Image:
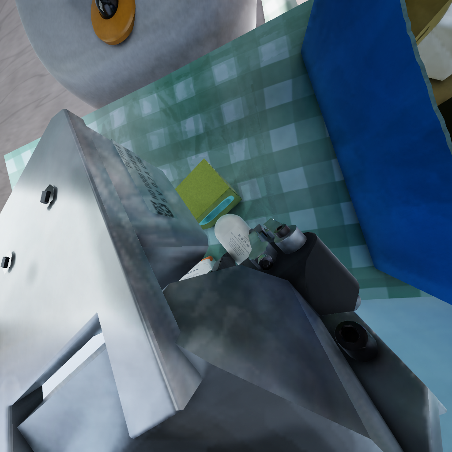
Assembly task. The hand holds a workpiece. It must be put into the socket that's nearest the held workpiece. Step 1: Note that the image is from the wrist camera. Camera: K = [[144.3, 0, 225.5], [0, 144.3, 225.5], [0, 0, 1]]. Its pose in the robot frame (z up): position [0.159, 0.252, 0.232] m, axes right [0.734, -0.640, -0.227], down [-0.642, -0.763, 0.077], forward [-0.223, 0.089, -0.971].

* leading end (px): x=221, y=218
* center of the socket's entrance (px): x=217, y=211
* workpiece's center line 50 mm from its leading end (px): x=248, y=250
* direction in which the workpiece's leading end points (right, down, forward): [-0.63, -0.76, 0.17]
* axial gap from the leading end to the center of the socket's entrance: 9 mm
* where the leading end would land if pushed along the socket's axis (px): x=216, y=212
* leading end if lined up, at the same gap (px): x=222, y=217
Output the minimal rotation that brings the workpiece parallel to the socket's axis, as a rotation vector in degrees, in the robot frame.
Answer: [5, 0, -1]
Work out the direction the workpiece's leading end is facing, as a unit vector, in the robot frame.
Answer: [-0.02, 1.00, -0.08]
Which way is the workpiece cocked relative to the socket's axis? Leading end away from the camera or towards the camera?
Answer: away
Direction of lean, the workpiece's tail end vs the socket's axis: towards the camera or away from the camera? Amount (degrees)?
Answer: towards, 5°
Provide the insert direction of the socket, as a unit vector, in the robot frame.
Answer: [0.00, 1.00, 0.00]
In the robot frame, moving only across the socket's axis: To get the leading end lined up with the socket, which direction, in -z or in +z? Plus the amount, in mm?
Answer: Unclear from this view: probably between 12 mm -z and 6 mm +z. A closer look or another angle would help.
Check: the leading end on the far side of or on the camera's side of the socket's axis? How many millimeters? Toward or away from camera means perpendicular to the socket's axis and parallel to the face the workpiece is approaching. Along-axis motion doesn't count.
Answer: Hard to tell from this view: somewhere between 15 mm to the camera's side and 9 mm to the far side. I'd look again from closer, or from another side.
